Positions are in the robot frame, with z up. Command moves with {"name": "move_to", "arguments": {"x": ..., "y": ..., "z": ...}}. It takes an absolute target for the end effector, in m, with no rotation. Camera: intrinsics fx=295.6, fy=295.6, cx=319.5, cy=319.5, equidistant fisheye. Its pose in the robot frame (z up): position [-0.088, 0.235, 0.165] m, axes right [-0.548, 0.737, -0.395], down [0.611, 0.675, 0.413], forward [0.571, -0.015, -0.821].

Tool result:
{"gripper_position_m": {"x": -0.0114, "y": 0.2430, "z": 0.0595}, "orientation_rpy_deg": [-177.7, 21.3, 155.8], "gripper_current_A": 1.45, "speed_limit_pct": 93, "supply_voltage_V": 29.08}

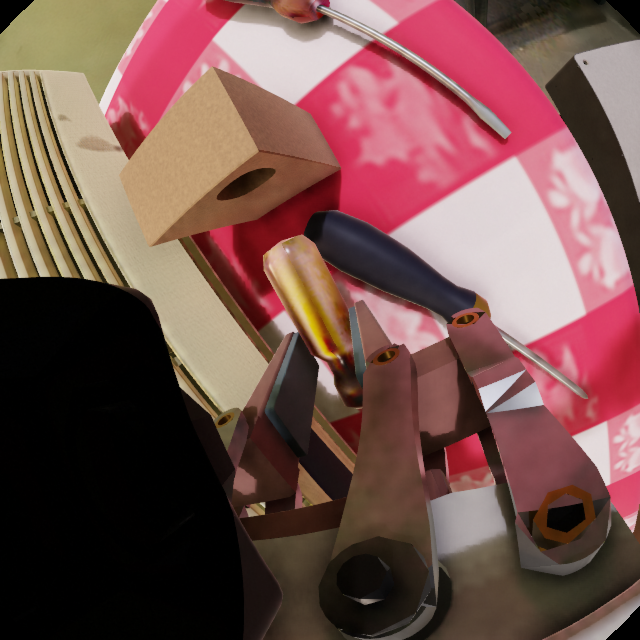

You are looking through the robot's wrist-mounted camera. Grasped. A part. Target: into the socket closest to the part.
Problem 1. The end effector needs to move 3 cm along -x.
{"name": "move_to", "arguments": {"x": -0.0414, "y": 0.2430, "z": 0.0595}}
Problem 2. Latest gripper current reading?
1.45 A
